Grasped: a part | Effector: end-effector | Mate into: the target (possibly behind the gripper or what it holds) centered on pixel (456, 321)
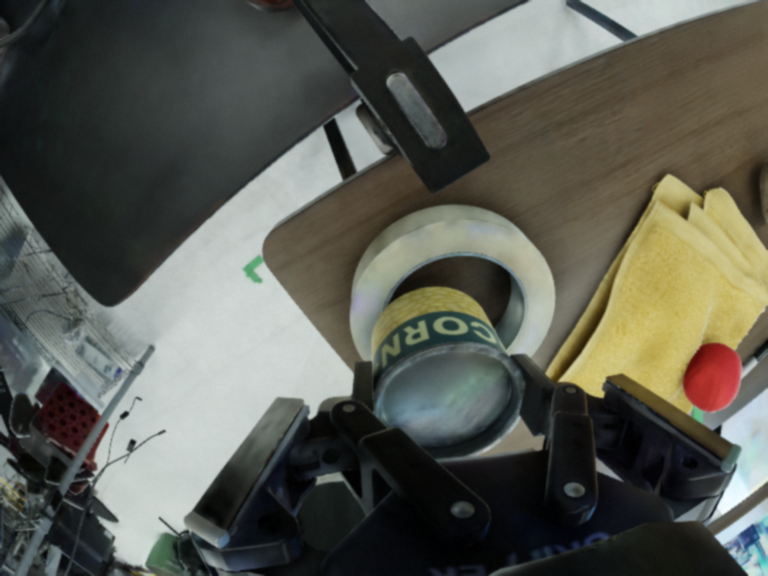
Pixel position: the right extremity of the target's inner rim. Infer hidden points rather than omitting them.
(524, 301)
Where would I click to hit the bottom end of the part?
(431, 341)
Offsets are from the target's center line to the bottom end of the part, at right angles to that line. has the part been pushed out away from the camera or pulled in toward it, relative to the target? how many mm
pushed out away from the camera, 5 mm
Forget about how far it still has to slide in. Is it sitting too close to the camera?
No
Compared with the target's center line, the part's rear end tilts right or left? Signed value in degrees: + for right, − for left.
2
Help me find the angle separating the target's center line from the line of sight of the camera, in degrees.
35
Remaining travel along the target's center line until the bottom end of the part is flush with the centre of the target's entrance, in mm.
5 mm
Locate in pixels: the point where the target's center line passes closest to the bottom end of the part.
(458, 326)
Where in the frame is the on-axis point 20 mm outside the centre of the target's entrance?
(464, 343)
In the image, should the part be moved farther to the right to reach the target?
Yes
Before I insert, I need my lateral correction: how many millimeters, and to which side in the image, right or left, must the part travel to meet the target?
16 mm, right
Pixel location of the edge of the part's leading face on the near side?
(416, 289)
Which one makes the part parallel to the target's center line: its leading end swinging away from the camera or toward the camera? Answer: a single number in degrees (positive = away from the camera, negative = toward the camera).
-4
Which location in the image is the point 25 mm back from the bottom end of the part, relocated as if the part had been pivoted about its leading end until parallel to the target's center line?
(438, 372)
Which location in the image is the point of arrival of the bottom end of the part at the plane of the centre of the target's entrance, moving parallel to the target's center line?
(430, 336)
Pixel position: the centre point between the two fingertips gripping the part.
(440, 372)
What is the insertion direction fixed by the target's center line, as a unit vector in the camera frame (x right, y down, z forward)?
[-0.02, -0.48, 0.88]
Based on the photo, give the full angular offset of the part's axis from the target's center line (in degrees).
5
